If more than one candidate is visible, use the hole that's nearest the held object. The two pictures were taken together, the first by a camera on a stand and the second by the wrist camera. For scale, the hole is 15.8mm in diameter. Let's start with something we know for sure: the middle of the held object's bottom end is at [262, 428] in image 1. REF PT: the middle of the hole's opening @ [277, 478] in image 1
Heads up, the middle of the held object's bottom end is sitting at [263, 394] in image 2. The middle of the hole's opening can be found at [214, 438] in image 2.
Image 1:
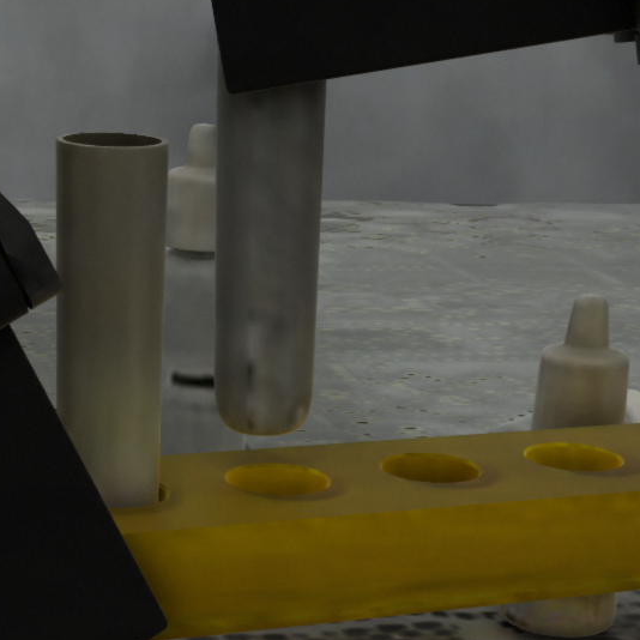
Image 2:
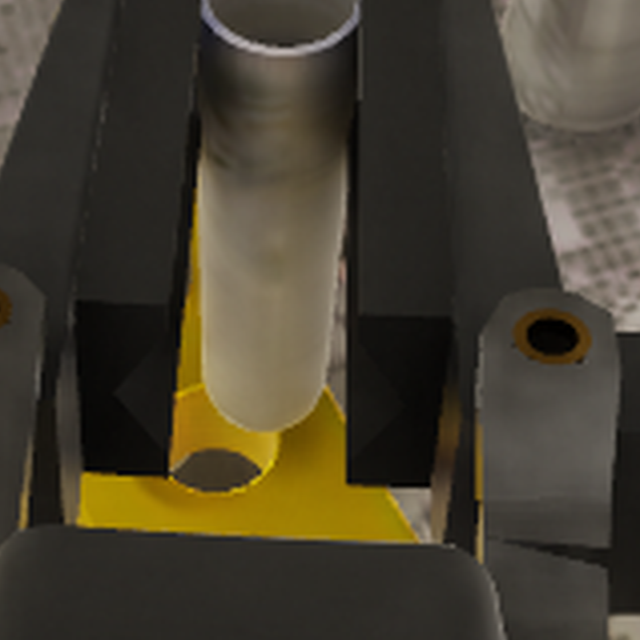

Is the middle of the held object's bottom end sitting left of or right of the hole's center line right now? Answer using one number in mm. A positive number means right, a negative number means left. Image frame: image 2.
6.2
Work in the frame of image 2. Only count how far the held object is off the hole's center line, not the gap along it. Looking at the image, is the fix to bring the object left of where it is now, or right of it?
The fix is to bring it left.
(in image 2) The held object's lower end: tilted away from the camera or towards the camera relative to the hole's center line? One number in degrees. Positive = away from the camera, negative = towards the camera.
-1
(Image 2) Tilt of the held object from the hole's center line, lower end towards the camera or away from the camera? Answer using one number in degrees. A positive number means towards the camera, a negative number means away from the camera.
1
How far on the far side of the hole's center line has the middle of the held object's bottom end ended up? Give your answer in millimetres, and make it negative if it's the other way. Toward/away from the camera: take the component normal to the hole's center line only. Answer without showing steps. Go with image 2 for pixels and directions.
3.2
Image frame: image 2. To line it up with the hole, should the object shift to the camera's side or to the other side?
the camera's side
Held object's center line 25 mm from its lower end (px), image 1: [266, 273]
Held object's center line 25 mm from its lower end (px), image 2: [268, 286]
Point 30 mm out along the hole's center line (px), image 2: [214, 317]
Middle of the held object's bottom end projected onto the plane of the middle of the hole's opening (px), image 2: [262, 418]
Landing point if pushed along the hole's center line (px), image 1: [260, 466]
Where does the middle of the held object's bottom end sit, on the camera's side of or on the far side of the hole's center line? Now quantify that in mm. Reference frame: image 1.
6.4 mm to the far side
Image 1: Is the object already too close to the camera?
No
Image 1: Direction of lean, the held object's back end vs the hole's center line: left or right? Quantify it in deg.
1° left
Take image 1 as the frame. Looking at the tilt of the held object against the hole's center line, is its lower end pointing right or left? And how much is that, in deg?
1° right
